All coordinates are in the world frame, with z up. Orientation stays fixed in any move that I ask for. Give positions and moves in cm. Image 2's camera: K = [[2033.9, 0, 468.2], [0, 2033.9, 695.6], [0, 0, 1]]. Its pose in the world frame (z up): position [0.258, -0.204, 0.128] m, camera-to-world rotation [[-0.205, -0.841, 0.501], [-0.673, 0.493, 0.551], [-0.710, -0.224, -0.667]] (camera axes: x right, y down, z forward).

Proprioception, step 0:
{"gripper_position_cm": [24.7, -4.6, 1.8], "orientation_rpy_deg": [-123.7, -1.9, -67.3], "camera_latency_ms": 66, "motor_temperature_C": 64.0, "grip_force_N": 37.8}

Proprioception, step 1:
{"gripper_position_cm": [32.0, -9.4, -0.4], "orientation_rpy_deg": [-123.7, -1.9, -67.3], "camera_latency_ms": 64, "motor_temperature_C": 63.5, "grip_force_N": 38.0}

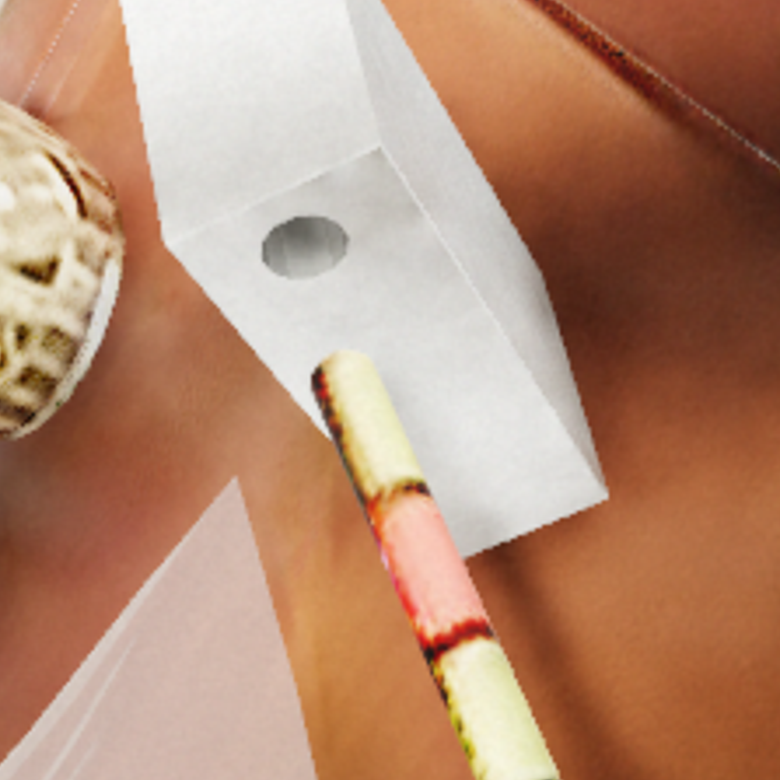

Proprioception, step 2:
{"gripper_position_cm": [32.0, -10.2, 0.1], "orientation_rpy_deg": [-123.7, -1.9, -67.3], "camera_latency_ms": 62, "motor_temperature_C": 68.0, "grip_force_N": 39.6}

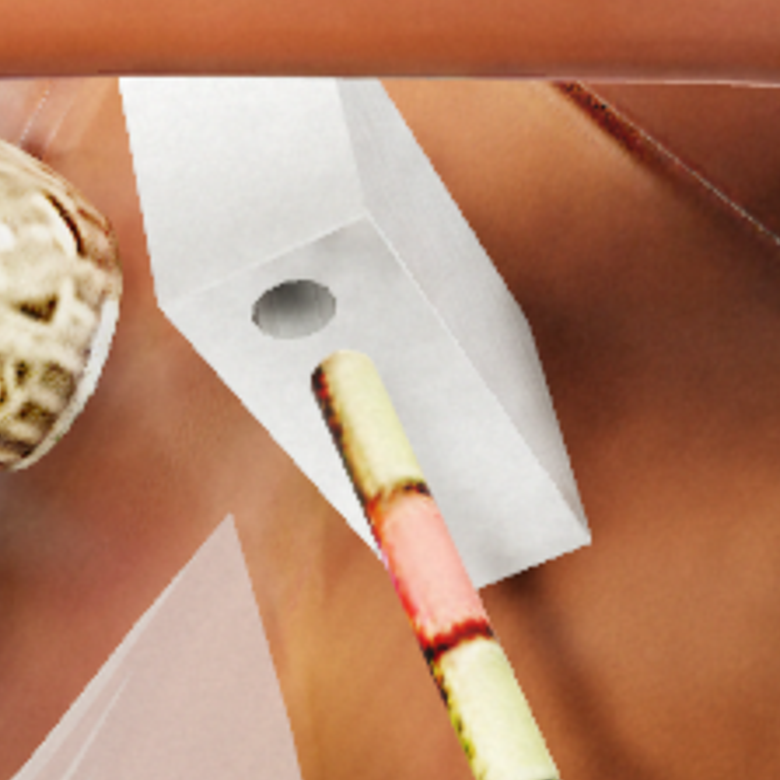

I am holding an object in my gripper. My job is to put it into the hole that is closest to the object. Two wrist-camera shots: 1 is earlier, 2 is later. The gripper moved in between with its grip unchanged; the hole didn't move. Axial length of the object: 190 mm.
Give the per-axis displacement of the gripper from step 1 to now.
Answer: [0.0, -0.8, 0.5]

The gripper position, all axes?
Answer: [32.0, -10.2, 0.1]

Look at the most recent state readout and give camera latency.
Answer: 62 ms
